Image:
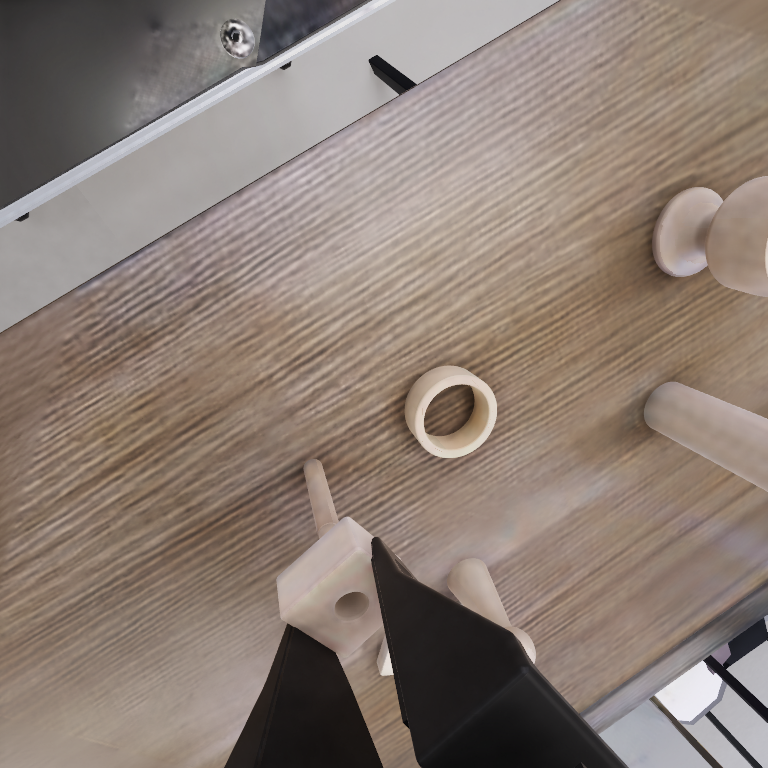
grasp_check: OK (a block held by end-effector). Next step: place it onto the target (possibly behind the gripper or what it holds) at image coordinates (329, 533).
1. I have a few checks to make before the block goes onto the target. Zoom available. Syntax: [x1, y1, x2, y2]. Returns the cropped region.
[260, 480, 460, 680]
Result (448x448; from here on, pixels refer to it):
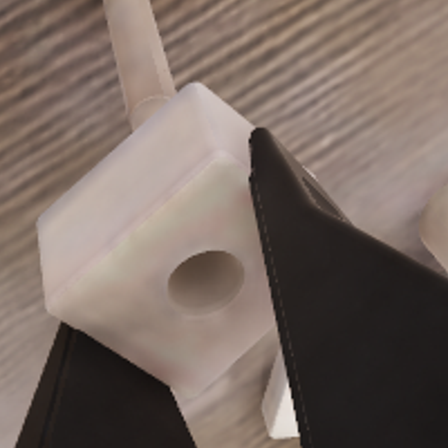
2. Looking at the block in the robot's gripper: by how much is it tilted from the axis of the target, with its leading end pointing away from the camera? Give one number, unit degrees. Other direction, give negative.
-1
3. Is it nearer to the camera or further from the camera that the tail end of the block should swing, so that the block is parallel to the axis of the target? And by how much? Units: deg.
nearer, 1°
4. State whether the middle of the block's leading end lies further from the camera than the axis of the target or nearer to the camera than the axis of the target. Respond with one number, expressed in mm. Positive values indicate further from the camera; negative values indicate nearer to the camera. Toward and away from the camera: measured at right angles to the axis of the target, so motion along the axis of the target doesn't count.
-3.4
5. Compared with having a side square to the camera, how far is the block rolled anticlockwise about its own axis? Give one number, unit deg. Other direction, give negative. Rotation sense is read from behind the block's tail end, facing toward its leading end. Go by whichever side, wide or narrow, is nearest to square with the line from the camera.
29
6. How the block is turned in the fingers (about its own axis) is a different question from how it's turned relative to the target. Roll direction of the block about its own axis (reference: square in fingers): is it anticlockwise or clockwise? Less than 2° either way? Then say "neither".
neither
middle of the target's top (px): (155, 119)
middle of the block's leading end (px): (180, 199)
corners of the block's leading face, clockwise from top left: (31, 222), (193, 74), (318, 178), (169, 313)
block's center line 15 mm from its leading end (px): (204, 279)
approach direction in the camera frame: [-0.26, -0.32, 0.91]
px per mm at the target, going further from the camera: 5.0
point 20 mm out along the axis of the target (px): (177, 204)
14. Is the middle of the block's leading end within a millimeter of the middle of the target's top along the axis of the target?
no
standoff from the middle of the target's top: 23.1 mm
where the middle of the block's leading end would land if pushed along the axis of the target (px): (155, 102)
